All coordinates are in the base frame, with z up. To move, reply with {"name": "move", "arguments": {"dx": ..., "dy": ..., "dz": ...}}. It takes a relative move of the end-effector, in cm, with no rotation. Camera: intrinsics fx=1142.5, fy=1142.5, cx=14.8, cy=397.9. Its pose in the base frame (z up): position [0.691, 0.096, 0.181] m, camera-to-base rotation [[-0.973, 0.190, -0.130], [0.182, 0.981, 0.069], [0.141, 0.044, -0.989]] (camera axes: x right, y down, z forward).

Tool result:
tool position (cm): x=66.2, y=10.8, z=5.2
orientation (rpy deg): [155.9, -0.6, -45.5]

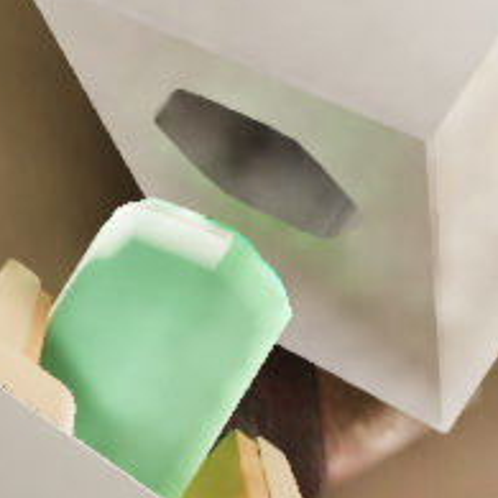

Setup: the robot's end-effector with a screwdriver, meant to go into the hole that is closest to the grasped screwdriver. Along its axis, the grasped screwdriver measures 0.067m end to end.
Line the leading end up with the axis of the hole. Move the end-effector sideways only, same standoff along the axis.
{"name": "move", "arguments": {"dx": 0.3, "dy": -0.3, "dz": 1.4}}

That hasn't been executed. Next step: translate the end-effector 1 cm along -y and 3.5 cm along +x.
{"name": "move", "arguments": {"dx": 3.5, "dy": -1.0, "dz": 0.0}}
